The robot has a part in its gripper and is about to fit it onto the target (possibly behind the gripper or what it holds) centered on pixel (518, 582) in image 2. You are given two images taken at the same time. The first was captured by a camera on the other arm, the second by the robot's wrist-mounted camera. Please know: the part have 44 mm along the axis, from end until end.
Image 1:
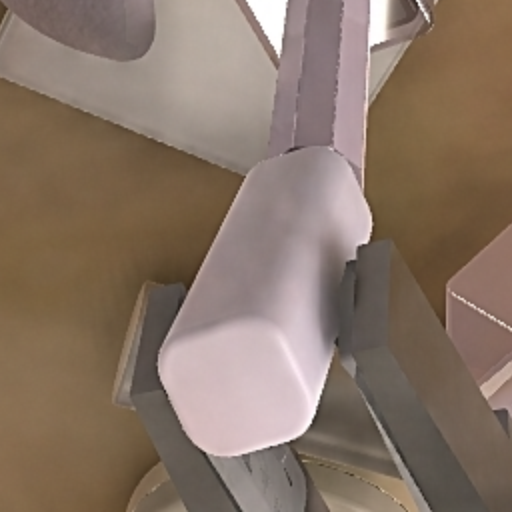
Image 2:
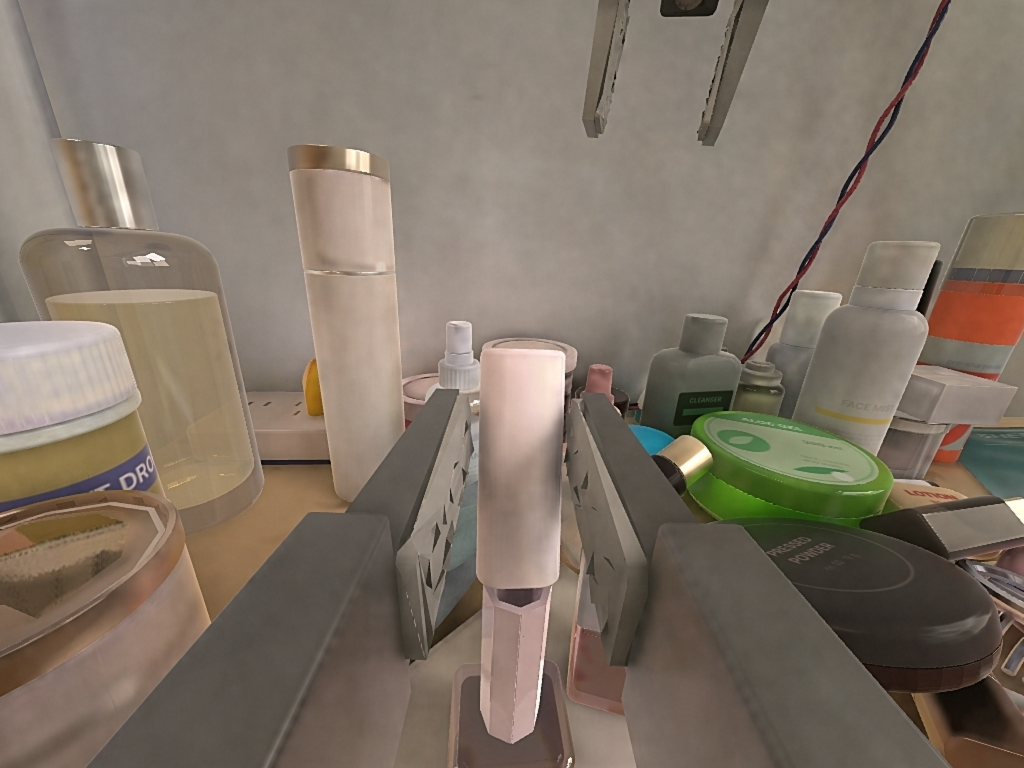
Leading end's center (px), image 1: (307, 205)
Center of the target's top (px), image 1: (314, 184)
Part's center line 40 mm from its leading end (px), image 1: (240, 372)
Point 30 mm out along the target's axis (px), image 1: (298, 356)
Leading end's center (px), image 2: (516, 566)
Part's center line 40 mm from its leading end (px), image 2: (520, 368)
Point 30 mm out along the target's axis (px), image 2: (526, 454)
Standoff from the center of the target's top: 4.1 mm
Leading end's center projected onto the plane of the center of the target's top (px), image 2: (515, 581)
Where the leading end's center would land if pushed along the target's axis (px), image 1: (310, 183)
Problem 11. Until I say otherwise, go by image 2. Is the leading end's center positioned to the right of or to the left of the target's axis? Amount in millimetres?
Left, 0.6 mm
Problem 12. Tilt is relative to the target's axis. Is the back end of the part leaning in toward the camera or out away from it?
away
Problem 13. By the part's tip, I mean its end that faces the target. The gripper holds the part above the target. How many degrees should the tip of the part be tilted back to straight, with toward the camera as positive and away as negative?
-17°
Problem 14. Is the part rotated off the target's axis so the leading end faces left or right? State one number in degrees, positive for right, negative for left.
2
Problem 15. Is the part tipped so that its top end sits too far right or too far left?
left
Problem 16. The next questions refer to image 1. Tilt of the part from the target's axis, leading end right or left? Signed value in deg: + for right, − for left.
8
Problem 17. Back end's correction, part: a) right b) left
a
